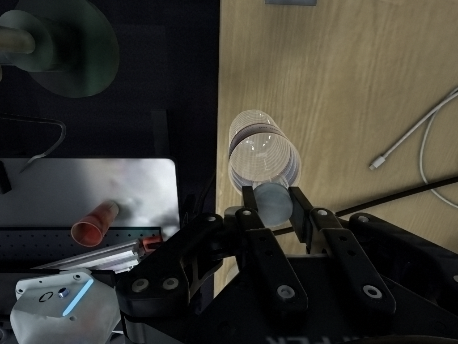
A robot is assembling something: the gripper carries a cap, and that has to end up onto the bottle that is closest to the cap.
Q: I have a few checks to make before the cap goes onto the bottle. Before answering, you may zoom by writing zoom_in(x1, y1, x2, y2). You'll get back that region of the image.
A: zoom_in(220, 140, 320, 240)
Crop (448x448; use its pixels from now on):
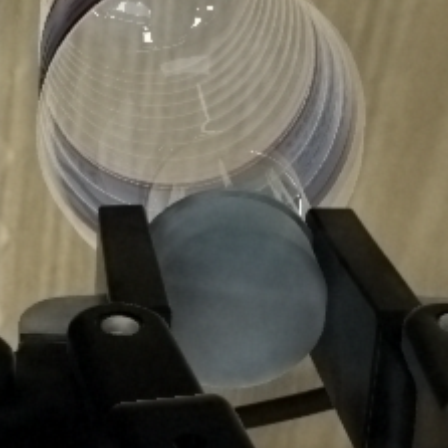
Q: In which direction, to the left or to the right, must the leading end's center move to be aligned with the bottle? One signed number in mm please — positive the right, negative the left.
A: +3.3
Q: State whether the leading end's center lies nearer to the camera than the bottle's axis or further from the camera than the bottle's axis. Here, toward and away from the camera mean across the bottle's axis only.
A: further
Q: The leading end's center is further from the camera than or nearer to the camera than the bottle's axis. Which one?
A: further
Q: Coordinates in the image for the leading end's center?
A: [223, 272]
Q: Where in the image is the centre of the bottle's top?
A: [237, 245]
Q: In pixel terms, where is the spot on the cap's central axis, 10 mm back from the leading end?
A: [234, 306]
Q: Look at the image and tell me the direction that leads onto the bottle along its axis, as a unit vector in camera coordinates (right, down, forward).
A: [0.01, -0.39, 0.92]
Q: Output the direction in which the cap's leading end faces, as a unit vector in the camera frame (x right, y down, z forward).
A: [0.00, -0.39, 0.92]
